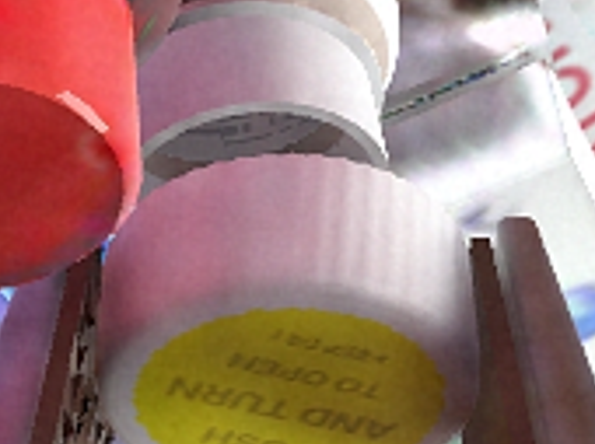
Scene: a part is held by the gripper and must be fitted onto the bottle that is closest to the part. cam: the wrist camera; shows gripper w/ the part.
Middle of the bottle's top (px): (250, 201)
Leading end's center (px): (287, 275)
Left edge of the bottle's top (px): (108, 225)
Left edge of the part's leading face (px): (105, 288)
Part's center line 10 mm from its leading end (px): (288, 357)
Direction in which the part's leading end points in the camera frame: [-0.01, -0.69, 0.72]
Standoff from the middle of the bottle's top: 12 mm
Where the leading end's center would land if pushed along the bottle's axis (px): (271, 184)
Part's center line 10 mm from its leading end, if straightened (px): (301, 356)
